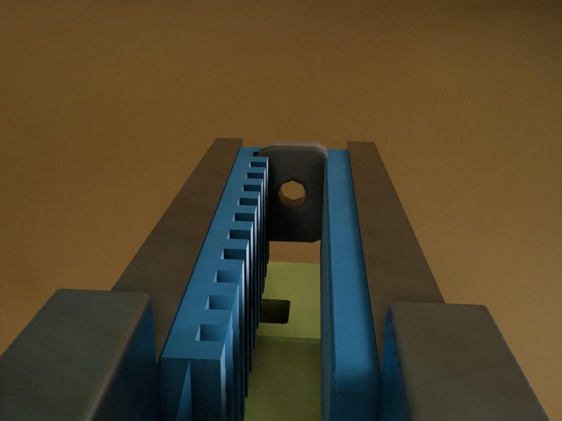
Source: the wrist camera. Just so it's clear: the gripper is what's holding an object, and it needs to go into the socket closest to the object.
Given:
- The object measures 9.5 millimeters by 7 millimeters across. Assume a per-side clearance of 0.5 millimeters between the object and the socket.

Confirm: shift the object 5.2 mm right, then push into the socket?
No. That move goes the wrong way. Tilt the object's rear end 3° toward the camera, pivoting on its leading end. Shift the object 5.2 mm left. Then push it straight in.
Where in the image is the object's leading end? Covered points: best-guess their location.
(291, 236)
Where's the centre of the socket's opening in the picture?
(251, 309)
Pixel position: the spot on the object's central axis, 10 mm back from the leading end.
(293, 162)
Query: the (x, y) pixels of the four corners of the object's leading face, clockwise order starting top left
(260, 229), (325, 231), (326, 244), (255, 241)
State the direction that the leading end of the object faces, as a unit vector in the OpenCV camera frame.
[-0.02, 0.98, 0.20]
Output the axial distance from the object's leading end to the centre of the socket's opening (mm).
10.7 mm
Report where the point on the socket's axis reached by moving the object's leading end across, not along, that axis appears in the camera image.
(252, 235)
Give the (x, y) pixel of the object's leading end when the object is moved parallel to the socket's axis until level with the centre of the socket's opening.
(289, 310)
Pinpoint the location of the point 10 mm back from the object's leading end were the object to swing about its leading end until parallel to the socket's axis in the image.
(294, 163)
